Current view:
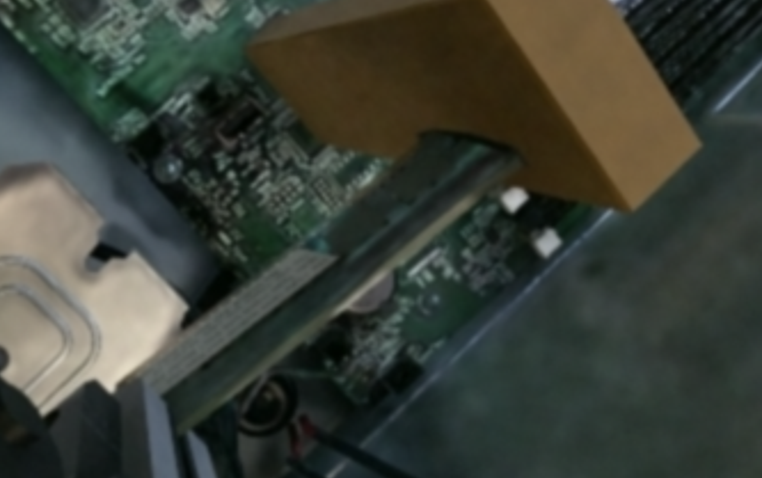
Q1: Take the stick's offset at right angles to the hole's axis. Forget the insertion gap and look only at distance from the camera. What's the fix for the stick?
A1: Move it away from the camera.

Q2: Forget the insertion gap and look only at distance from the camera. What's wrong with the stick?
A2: Too close to the camera.

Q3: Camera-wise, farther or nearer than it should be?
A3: Nearer

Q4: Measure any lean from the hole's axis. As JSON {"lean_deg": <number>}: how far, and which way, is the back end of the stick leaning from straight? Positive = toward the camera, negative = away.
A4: {"lean_deg": -4}

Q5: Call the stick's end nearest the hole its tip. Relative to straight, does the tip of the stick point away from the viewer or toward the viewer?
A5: toward

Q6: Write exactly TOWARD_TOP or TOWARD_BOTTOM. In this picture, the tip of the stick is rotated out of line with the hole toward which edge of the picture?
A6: TOWARD_BOTTOM
